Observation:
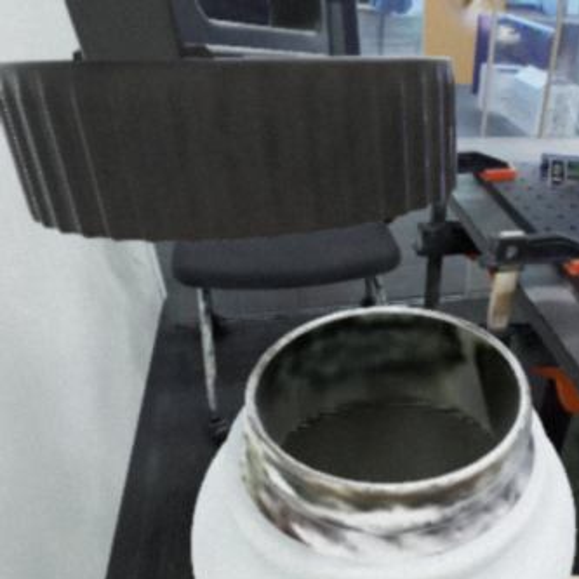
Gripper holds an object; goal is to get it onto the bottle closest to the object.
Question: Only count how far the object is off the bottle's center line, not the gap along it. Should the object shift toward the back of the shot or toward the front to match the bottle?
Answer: Toward the front
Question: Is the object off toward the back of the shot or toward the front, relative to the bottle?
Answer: Toward the back
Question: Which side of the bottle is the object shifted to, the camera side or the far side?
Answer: The far side, 11.9 mm.
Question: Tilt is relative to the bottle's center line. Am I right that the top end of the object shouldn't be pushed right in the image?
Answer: No
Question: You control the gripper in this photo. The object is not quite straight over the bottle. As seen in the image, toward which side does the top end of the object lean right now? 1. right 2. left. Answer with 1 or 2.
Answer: 2
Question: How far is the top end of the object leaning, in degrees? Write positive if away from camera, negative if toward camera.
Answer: +9°
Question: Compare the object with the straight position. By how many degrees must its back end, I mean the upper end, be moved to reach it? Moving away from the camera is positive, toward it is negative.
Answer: -9°
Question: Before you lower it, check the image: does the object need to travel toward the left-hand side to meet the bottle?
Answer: No
